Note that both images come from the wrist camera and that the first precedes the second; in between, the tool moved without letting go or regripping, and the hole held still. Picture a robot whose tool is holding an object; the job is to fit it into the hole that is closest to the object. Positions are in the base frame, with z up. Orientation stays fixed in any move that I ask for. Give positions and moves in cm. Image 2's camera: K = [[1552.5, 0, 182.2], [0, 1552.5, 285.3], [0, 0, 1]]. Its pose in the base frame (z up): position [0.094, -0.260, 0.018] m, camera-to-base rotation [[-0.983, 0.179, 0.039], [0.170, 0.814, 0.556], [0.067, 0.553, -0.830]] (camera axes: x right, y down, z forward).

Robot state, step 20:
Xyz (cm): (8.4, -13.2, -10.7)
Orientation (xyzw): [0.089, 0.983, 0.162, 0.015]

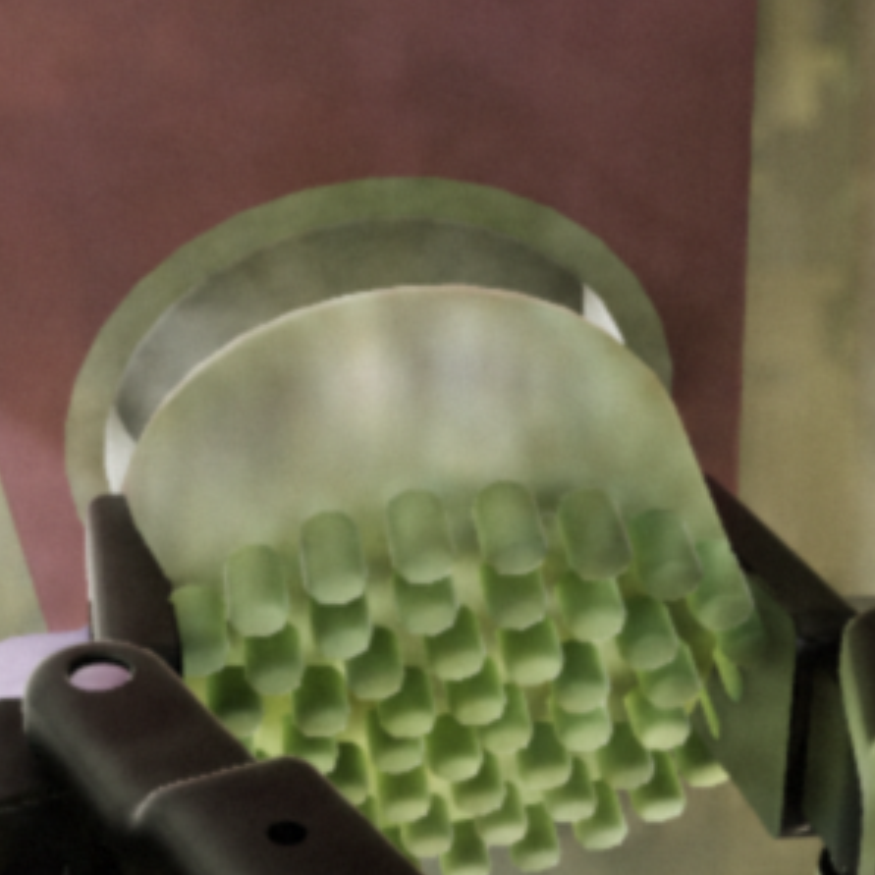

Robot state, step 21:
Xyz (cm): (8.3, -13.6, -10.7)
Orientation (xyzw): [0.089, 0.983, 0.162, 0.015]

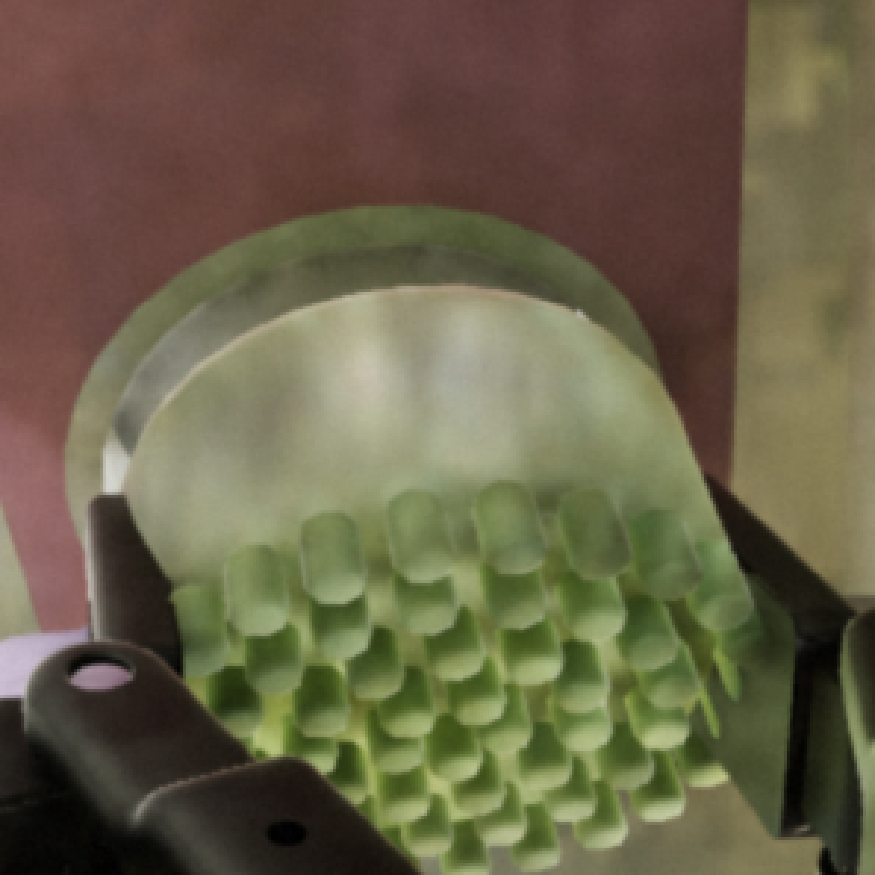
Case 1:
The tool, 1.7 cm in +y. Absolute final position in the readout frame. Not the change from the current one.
(8.3, -11.9, -10.7)
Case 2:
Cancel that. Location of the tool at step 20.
(8.4, -13.2, -10.7)
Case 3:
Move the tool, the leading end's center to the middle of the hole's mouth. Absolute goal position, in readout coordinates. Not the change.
(8.5, -12.8, -11.7)
